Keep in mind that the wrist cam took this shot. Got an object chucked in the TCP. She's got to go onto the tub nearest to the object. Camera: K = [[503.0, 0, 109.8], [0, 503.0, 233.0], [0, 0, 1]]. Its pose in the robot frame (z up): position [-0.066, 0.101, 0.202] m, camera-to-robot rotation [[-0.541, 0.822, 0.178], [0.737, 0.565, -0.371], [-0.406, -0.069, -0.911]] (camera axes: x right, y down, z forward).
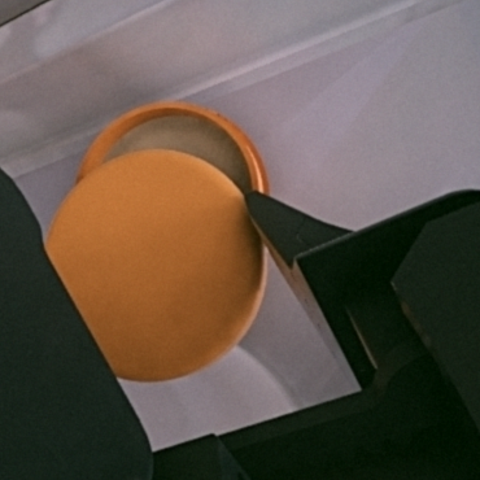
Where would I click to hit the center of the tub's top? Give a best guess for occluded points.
(159,197)
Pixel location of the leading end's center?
(152,265)
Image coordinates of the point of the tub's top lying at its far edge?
(75,180)
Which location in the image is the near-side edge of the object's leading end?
(263,294)
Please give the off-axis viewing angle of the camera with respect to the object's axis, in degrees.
22°
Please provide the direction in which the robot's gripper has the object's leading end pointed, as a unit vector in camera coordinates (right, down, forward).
[0.43, 0.19, 0.88]
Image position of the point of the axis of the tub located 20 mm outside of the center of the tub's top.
(138,188)
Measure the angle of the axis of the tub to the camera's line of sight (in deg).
20°
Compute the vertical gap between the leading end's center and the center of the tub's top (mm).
7 mm
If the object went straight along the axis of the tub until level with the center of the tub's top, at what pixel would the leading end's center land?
(159,265)
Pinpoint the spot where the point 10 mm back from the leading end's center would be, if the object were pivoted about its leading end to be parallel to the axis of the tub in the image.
(142,264)
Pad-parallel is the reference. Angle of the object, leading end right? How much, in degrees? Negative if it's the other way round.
0
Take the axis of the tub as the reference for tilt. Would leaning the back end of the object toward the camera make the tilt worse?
No
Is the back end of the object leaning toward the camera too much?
No
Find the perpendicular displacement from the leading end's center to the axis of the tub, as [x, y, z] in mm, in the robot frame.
[-19.0, -13.9, 0.0]
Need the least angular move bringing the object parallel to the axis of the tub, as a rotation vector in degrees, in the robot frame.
[-5, 5, 0]
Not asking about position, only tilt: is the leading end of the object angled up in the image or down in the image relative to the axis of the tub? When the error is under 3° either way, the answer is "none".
Down
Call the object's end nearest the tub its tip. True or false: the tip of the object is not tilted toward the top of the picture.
True
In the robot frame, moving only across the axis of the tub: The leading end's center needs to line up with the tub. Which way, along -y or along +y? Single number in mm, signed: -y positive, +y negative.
+14
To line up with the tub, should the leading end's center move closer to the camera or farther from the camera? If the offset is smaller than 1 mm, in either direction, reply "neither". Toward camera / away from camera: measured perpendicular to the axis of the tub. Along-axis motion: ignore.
Farther
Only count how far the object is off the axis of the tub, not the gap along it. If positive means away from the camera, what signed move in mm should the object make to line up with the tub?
+6 mm
